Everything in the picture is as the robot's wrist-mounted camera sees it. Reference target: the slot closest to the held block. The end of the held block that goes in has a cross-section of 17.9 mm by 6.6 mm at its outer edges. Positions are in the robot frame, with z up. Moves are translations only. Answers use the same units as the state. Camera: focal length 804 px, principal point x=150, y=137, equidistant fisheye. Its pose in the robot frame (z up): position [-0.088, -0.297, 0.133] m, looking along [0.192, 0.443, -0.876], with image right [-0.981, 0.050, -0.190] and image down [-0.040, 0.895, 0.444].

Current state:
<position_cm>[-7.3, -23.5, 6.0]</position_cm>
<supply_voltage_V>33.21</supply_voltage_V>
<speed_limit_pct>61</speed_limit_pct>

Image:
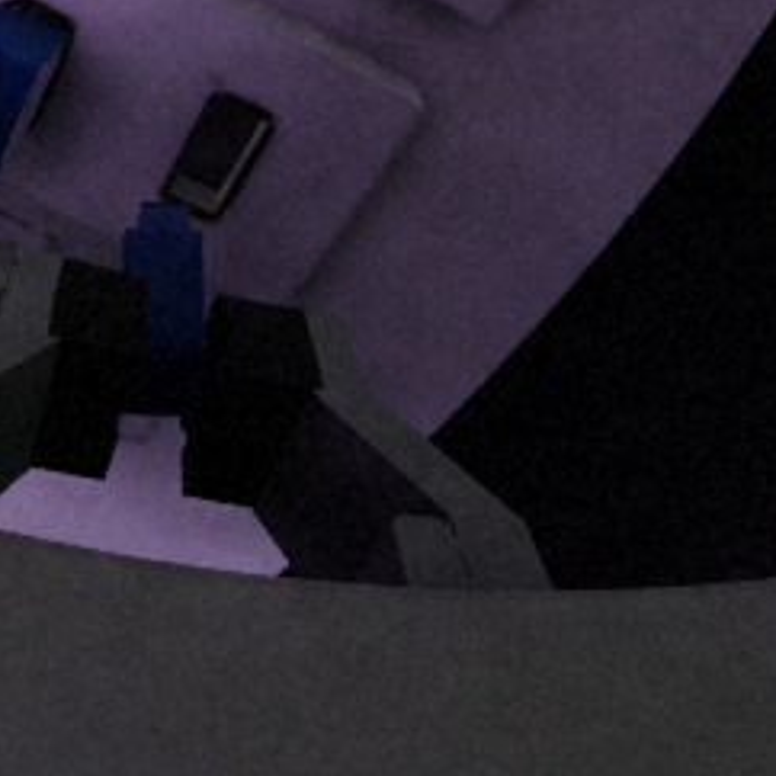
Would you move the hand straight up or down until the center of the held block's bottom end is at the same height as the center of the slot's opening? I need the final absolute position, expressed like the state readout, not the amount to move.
[-7.3, -23.5, 3.0]
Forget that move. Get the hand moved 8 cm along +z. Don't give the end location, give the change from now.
[0.0, 0.0, 8.0]
